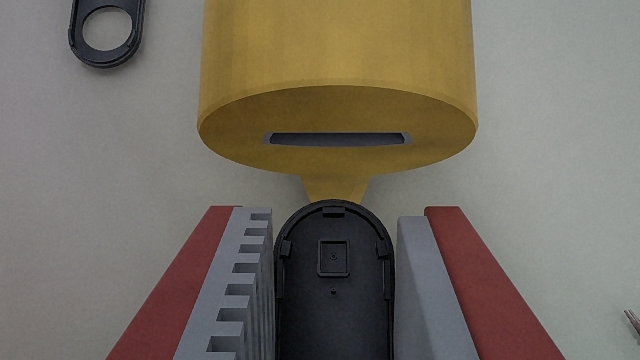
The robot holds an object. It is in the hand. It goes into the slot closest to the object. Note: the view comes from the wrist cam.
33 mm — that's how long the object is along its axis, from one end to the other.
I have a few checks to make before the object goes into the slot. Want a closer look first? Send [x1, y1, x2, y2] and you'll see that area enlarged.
[140, 60, 440, 360]
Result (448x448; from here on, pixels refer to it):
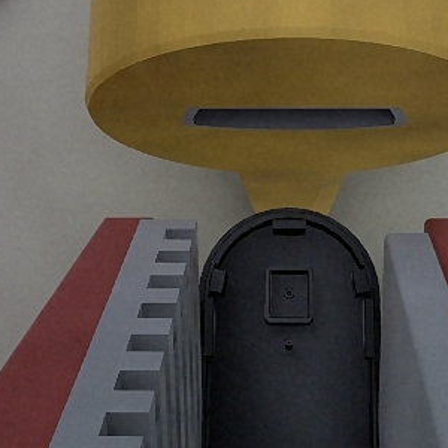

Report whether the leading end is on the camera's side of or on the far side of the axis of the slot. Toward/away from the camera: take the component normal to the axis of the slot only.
far side

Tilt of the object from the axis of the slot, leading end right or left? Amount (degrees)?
0°

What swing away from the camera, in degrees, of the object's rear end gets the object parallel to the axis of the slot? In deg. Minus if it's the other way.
1
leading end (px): [289, 207]
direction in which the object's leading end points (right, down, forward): [0.01, -0.96, 0.29]
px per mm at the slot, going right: 12.9

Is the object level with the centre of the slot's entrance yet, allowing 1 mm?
no
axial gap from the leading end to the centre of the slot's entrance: 0.0059 m
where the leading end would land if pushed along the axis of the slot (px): [289, 137]
